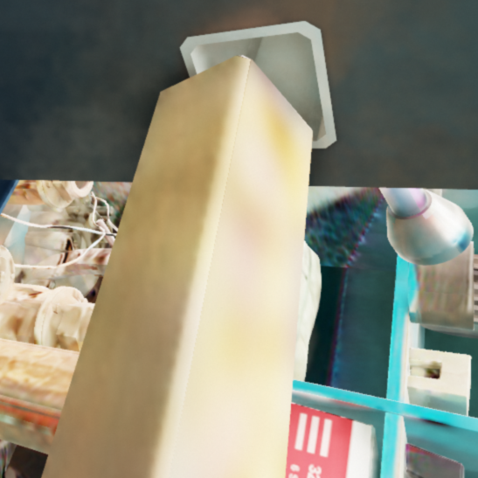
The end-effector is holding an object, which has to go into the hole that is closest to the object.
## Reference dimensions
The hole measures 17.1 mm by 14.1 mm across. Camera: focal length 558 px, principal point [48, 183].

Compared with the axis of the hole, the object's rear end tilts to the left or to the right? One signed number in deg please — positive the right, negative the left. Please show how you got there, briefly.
Leading end at [234, 108]
30 mm back along its center line: [190, 329]
If it were straight, that would be at [165, 315]
The difference has a component of 28.4 px to the right
At about 10.75 px/mm, that's 28.4 / 10.75 = 2.6 mm
Its rear end leans asin(2.6 / 30) = 5° that way, so its leading end points to the left
Final answer: 5
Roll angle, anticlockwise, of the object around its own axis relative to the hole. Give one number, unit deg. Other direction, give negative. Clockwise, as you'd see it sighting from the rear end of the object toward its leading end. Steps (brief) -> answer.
Across its leading end, its midline runs from [192, 125] to [284, 88]
Matched to the hole, that would run from [184, 113] to [291, 102]
So it's rolled about 21° anticlockwise
Final answer: 21
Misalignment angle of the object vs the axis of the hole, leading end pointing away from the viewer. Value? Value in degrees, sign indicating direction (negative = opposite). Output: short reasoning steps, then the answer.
If it were straight, the object would be seen about 43° from end-on
It's seen about 46° from end-on
Its rear end leans 46 - 43 = 3° away from the viewer, so its leading end points toward the viewer
Final answer: -3
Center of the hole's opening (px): [258, 94]
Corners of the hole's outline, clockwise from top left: [187, 46], [309, 30], [327, 140], [219, 143]
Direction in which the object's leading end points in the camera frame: [0.32, -0.79, 0.53]
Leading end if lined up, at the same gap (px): [252, 113]
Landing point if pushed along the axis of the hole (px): [241, 89]
